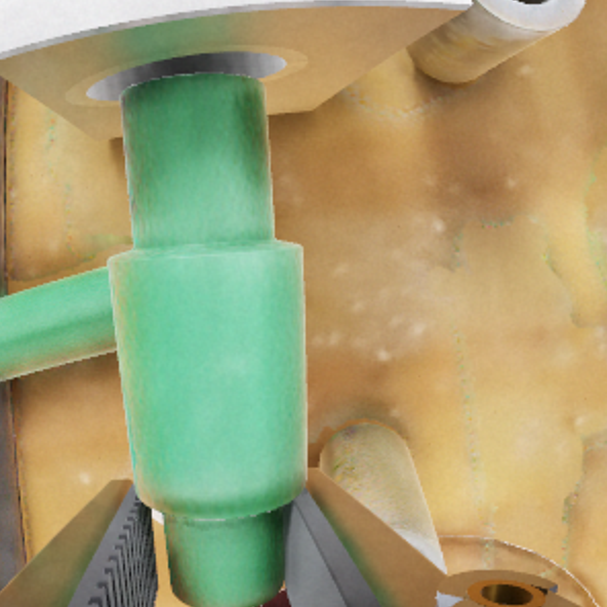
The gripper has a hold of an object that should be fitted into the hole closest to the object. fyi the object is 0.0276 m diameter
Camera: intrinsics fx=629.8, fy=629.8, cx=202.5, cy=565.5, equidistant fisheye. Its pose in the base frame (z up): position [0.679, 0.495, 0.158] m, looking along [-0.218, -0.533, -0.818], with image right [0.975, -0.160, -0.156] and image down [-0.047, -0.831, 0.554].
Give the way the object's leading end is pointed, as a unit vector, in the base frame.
[0.08, 1.00, -0.03]

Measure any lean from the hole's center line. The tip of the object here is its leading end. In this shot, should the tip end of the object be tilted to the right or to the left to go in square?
It should be tilted to the left.

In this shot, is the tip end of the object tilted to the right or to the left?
It's tilted to the right.

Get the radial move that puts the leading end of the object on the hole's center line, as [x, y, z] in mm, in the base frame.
[-1.1, 0.0, -4.2]

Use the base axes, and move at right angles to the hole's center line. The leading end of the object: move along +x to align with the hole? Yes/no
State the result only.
no

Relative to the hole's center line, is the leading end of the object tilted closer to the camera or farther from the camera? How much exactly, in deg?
farther, 1.2°

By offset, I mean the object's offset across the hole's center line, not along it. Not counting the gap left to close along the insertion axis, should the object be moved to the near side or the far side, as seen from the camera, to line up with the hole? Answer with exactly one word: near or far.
far

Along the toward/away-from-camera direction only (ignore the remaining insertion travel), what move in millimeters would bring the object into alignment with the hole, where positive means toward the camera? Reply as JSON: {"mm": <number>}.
{"mm": -4.3}

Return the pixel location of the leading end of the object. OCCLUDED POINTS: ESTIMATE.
[191, 88]

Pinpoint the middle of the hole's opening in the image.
[186, 77]

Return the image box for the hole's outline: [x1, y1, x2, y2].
[86, 51, 286, 100]

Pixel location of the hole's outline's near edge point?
[182, 56]

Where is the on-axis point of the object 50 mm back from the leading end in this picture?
[216, 416]

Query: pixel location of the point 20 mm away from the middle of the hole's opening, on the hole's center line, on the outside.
[208, 202]

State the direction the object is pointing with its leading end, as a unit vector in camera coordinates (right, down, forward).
[-0.07, -0.85, -0.52]

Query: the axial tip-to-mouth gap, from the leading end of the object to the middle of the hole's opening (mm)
2.6 mm

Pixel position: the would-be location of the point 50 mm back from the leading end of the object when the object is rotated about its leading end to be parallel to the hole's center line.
[244, 411]

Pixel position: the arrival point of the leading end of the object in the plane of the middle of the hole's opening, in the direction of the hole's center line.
[188, 71]
